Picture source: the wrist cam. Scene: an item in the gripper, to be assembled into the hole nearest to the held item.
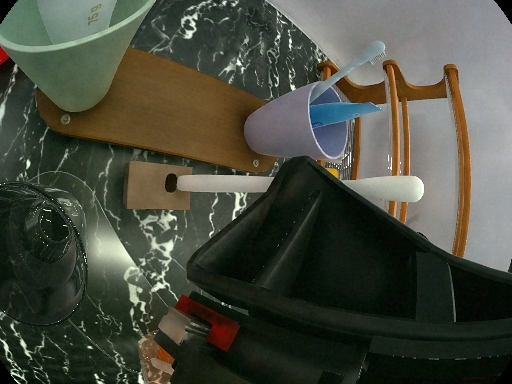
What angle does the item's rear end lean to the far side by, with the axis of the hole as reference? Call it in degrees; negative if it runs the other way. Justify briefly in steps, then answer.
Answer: Leading end at (178, 183)
50 mm back along its center line: (213, 183)
If it were straight, that would be at (201, 184)
The difference has a component of 12.6 px to the far side
At about 1.21 px/mm, that's 12.6 / 1.21 = 10.4 mm
Its rear end leans asin(10.4 / 50) = 12° that way, so its leading end points to the near side
So: +12

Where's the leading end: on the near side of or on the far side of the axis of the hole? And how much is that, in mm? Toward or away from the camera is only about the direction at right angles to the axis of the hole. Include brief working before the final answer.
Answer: Leading end at (178, 183), hole at (171, 182)
Gap along the axis ≈ 0.3 mm
Pushed straight in, it lands at (178, 183)
Its miss has a component of 6.8 px to the far side
Scale that way ≈ 1.02 px/mm
Offset = 6.8 / 1.02 = 6.7 mm
So: 6.7 mm to the far side
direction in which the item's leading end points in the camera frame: [-0.80, -0.04, 0.60]
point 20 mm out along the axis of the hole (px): (178, 183)
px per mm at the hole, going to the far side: 1.0
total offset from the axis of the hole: 6.7 mm
